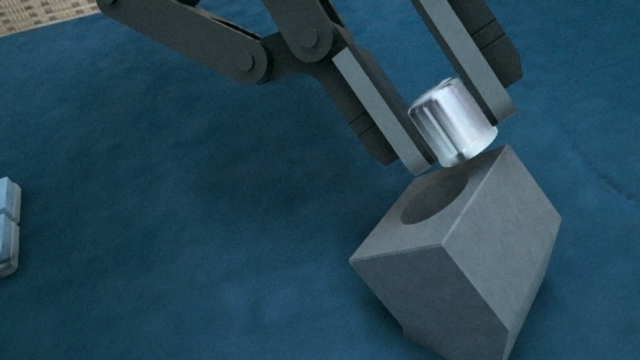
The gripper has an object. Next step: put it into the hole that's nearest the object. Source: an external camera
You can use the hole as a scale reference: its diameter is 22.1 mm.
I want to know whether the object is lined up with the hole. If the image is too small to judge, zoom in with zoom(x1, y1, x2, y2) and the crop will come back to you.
zoom(370, 60, 640, 330)
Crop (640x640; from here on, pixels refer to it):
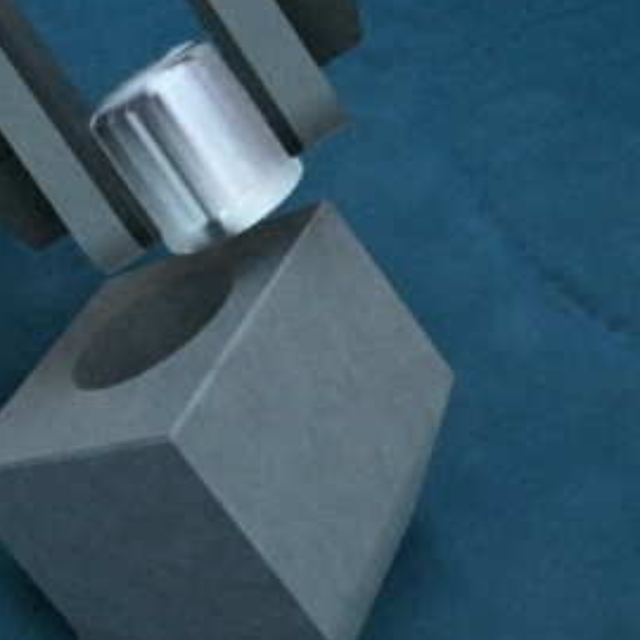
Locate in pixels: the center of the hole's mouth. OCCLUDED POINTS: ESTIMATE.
(150, 327)
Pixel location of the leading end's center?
(233, 206)
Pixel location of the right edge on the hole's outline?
(231, 271)
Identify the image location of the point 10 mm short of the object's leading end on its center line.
(183, 136)
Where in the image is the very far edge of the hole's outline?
(136, 300)
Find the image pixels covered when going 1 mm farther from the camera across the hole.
2.9
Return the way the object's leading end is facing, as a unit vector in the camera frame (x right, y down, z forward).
[0.62, 0.76, 0.19]
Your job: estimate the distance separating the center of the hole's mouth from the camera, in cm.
12.7 cm
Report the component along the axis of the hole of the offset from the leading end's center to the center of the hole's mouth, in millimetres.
6
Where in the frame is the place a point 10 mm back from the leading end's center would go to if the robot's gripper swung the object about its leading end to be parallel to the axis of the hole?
(182, 137)
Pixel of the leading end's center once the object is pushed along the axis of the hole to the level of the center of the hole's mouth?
(261, 244)
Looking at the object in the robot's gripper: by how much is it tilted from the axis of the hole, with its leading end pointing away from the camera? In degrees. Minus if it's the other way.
2
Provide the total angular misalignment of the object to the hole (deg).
2
